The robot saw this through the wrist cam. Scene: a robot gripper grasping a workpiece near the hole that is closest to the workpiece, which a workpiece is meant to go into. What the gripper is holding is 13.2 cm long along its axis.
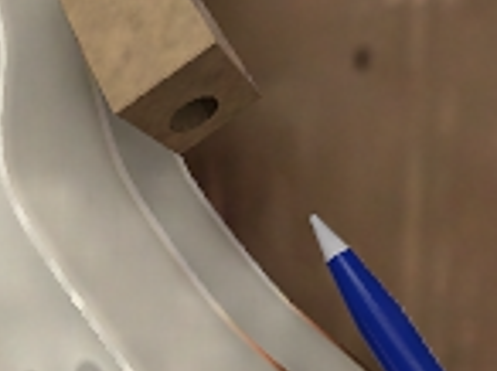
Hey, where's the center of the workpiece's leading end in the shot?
(312, 216)

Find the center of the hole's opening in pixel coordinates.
(193, 114)

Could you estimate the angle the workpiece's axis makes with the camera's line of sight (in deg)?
75°

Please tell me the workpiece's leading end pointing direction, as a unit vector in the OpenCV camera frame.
[-0.54, -0.78, 0.31]

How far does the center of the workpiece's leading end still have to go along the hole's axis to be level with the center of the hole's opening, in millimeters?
27.3 mm

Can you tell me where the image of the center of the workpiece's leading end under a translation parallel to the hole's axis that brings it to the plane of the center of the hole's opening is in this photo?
(233, 91)

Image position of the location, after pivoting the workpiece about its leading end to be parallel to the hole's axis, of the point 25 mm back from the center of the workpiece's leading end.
(396, 344)

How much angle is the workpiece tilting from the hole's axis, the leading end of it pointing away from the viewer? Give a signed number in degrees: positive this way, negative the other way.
0
